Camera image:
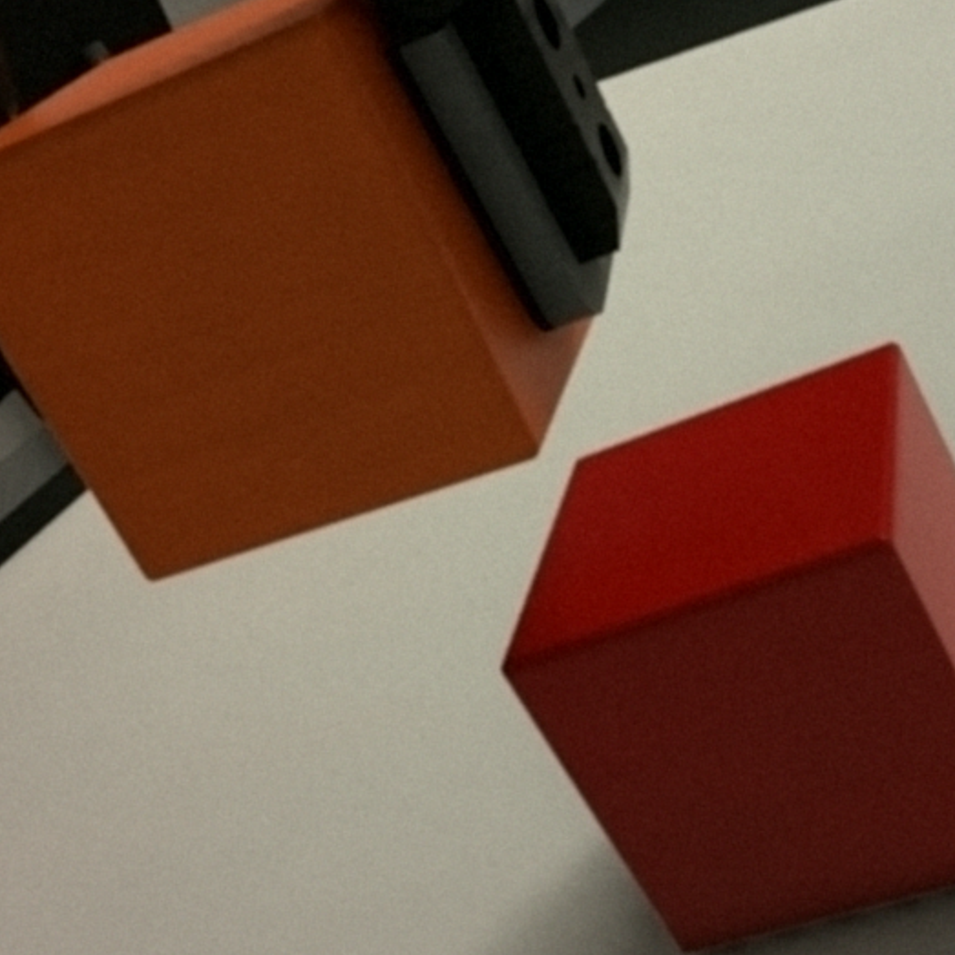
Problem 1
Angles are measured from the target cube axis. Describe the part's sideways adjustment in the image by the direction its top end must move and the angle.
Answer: Left, 4°

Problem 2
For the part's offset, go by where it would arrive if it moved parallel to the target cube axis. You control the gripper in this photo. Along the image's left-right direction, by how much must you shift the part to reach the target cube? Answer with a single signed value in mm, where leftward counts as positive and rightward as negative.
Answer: -28.9 mm

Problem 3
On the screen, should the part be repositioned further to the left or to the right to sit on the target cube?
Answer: It should be repositioned further to the right.

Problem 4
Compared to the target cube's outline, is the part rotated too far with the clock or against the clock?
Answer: against
